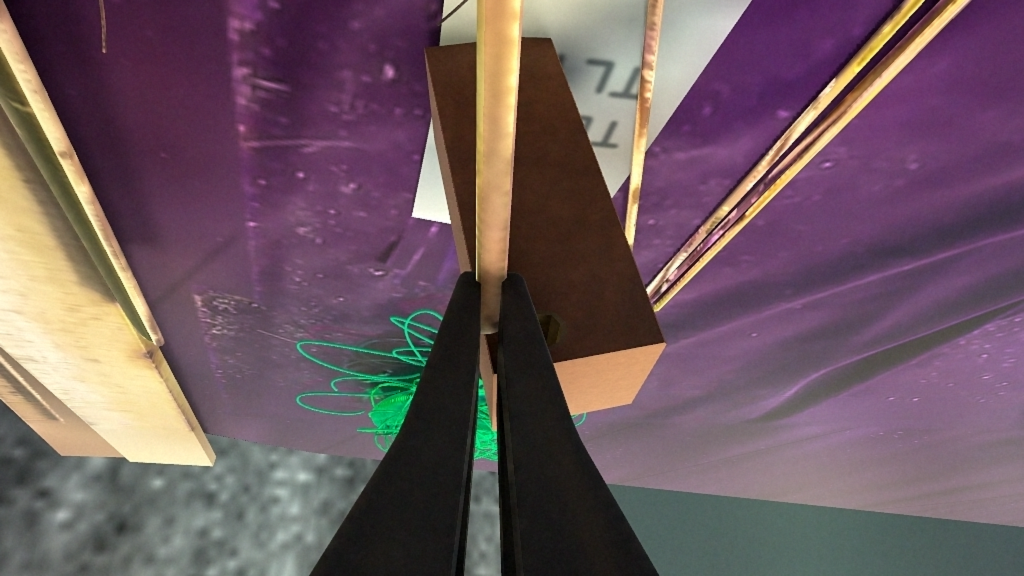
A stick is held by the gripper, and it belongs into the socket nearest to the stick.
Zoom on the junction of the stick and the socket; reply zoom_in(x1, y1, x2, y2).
zoom_in(350, 180, 600, 430)
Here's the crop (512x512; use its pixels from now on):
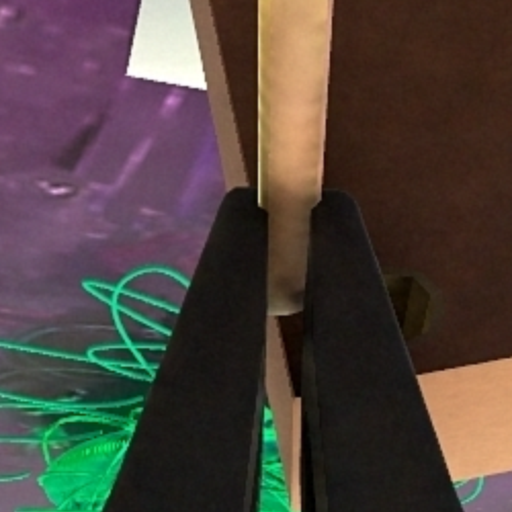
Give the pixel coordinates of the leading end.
(286, 301)
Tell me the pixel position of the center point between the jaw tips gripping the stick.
(288, 228)
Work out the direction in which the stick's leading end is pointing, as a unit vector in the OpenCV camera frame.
[-0.05, 0.50, 0.87]
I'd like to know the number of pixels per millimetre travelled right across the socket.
10.9
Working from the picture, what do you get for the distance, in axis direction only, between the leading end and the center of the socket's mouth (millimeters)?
3.7
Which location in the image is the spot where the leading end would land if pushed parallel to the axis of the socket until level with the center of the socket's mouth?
(286, 319)
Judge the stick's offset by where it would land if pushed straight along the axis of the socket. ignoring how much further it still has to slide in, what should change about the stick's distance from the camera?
make it farther
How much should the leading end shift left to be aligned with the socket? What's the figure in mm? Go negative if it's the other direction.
-8.5
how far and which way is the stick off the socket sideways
8.5 mm left
